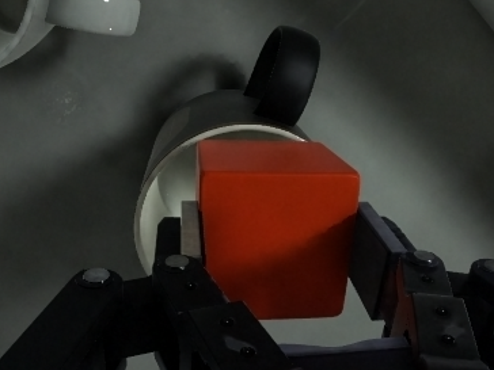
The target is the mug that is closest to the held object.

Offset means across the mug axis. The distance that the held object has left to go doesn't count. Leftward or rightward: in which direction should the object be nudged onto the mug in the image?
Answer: Leftward
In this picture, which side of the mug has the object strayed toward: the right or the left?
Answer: It has strayed toward the right.
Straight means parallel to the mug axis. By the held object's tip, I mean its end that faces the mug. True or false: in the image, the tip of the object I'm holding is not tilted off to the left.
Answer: False
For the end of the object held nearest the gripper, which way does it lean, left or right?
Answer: right
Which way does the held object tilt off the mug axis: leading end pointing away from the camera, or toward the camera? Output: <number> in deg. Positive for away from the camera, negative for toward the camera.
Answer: 4
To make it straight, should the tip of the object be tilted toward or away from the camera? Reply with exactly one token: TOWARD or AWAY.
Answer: TOWARD
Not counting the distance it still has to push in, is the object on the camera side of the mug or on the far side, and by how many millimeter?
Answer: On the camera side, 13 mm.
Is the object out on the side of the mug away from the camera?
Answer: No
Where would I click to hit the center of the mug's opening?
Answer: [243, 231]
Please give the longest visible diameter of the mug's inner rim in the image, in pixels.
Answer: 206 px
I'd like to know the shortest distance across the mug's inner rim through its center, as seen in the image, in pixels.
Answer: 184 px
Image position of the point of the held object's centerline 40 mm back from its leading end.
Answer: [273, 240]
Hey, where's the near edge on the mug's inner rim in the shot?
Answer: [214, 134]
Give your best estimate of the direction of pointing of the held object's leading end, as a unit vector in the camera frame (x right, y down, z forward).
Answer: [0.00, -0.22, 0.98]
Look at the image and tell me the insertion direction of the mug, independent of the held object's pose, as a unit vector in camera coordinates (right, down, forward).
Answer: [0.01, -0.28, 0.96]
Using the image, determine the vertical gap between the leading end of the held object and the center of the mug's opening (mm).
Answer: 3 mm
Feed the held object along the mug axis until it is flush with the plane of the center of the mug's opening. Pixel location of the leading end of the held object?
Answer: [255, 199]
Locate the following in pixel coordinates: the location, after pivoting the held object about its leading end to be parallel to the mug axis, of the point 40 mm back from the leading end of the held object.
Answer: [272, 247]
